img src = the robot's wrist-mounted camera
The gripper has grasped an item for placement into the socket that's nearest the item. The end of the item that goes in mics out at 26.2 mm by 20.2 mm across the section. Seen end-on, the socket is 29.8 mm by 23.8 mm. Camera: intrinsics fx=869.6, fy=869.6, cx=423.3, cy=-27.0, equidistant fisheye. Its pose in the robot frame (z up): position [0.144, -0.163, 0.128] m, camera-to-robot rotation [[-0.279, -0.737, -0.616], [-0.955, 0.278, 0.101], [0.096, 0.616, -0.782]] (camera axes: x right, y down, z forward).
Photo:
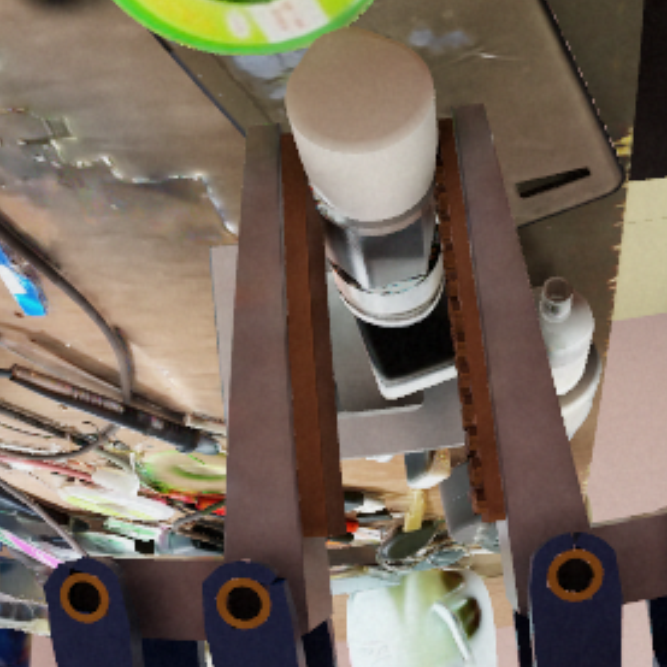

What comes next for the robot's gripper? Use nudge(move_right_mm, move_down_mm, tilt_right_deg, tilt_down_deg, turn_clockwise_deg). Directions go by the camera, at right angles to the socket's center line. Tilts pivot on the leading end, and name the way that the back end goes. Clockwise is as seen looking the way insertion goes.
nudge(-9.3, 2.4, 1, 17, 13)

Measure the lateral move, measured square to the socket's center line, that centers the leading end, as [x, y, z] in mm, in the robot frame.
[1.5, 9.5, 1.1]

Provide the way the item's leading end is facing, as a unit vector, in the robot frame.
[-0.97, 0.23, -0.13]

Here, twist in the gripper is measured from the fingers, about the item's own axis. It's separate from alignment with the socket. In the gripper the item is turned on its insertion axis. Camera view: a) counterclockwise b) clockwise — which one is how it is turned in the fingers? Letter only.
a

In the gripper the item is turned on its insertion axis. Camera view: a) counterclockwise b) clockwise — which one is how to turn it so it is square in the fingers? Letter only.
b

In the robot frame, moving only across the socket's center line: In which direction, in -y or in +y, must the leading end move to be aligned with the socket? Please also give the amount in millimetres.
+y, 9 mm

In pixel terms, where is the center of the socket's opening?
(362, 342)

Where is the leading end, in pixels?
(408, 329)

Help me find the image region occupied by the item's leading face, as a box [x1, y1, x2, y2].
[343, 258, 476, 403]

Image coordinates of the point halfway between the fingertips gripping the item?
(372, 167)

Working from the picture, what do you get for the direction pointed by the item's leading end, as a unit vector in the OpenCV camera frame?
[0.04, 0.69, 0.72]

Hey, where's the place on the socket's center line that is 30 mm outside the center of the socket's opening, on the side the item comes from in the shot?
(344, 335)

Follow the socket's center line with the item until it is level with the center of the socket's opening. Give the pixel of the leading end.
(409, 331)
